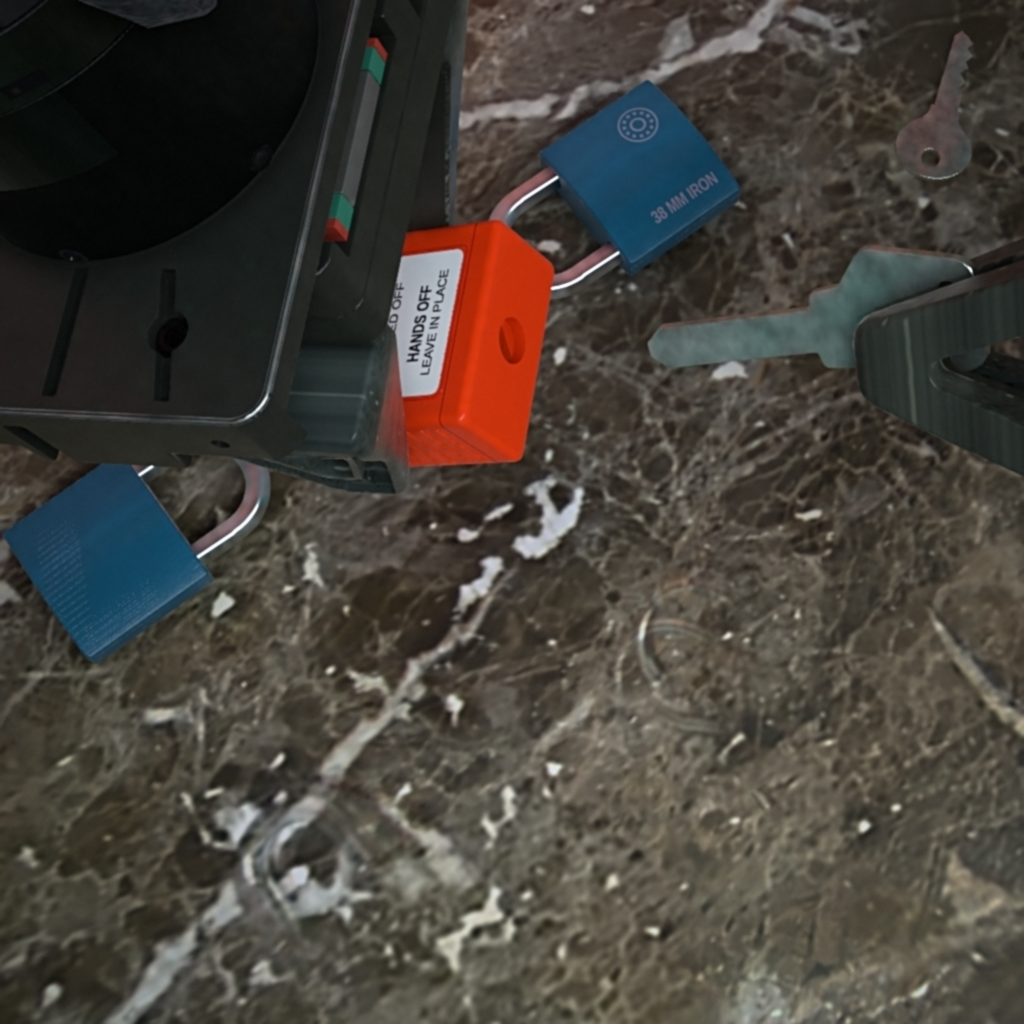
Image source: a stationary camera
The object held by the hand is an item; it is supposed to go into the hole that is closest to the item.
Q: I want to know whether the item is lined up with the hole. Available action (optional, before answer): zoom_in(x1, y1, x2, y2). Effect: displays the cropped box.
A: zoom_in(430, 140, 840, 550)
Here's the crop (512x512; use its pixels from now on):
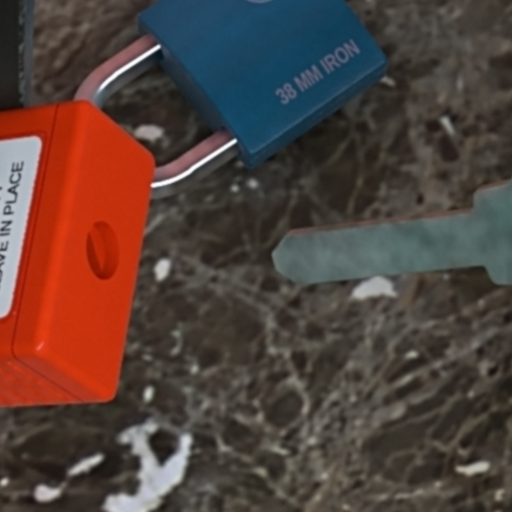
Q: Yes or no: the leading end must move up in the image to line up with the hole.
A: Yes
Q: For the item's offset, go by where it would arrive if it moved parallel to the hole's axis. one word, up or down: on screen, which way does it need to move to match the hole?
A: up
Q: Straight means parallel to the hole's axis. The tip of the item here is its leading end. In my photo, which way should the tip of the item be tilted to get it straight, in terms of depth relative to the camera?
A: Away from the camera
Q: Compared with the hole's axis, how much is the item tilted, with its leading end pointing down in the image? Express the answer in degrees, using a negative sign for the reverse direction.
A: +1
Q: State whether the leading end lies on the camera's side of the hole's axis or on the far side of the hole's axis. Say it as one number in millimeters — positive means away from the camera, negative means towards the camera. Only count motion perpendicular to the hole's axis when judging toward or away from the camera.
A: -2
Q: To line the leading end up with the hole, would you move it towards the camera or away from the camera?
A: Away
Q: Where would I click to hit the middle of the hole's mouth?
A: (102, 250)
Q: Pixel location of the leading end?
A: (276, 259)
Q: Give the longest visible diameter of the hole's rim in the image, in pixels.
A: 59 px
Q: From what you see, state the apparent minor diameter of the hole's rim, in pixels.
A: 32 px
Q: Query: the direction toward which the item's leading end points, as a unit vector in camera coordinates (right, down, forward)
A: [-0.86, 0.06, 0.51]
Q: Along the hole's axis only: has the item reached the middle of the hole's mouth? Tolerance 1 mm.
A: No
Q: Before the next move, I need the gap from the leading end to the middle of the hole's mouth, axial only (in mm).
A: 29 mm
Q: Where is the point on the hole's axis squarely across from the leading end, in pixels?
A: (279, 233)
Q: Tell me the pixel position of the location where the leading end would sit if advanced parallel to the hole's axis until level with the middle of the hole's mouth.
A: (98, 275)
